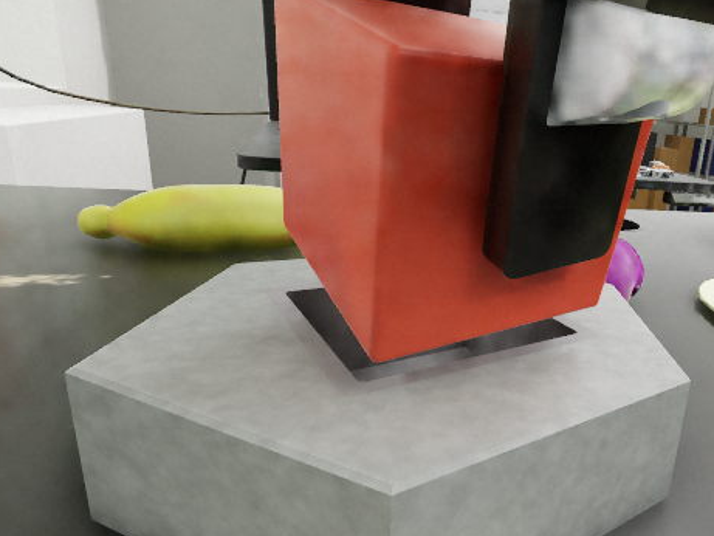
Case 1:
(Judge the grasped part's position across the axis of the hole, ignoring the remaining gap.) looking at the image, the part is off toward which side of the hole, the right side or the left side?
the right side

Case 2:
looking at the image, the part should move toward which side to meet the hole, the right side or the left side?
the left side

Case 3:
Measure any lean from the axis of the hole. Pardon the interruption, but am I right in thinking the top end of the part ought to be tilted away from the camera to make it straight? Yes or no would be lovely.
Yes

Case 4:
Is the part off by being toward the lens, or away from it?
Toward the lens, 10.4 mm.

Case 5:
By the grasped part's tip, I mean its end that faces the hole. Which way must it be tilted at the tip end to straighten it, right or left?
right
